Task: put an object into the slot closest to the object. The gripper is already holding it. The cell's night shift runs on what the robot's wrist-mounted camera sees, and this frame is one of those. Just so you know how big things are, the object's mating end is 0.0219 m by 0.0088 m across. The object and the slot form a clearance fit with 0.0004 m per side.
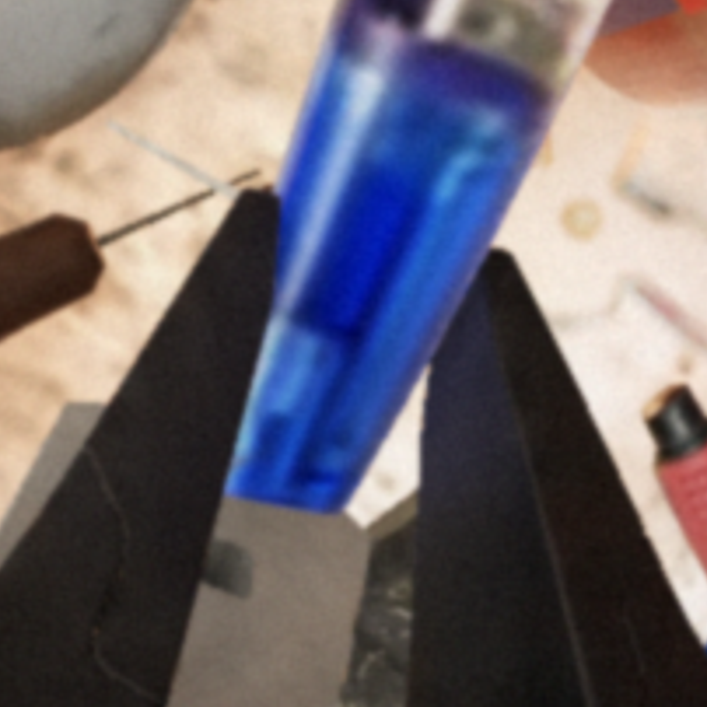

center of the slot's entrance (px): (194, 552)
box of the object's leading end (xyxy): [190, 448, 339, 521]
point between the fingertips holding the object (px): (353, 241)
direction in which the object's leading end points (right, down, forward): [-0.29, 0.82, 0.49]
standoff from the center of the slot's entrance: 34 mm
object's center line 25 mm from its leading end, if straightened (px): (342, 378)
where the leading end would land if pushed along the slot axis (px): (192, 581)
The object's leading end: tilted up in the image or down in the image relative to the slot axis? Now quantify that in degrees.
6° down
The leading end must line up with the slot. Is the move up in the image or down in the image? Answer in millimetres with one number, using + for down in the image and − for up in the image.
-5
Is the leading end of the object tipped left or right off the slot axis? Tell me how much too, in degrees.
6° right
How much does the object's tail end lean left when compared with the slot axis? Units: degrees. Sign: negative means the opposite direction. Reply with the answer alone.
6
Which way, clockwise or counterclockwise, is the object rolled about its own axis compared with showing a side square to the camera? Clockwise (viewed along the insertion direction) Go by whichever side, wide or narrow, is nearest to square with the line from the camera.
counterclockwise
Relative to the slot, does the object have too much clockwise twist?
No.
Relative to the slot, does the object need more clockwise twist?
Yes.
